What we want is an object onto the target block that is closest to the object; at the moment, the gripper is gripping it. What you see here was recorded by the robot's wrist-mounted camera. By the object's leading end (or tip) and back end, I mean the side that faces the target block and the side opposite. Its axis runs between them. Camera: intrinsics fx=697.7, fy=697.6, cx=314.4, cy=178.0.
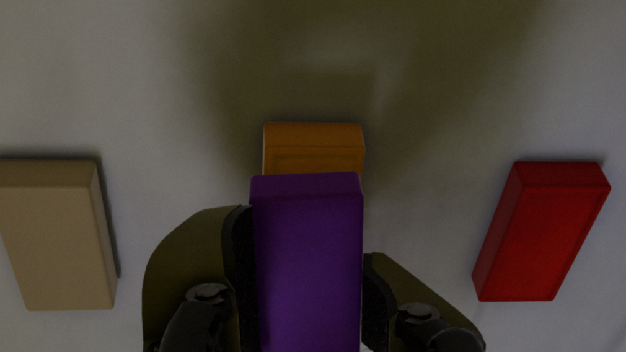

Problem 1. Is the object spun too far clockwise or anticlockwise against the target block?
anticlockwise
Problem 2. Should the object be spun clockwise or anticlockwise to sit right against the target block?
clockwise
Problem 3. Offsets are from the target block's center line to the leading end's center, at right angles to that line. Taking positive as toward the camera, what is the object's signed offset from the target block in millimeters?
+19 mm
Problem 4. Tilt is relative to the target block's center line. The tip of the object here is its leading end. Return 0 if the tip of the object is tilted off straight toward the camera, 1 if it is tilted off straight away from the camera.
1
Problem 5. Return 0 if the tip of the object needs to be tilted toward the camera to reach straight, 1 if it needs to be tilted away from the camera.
0
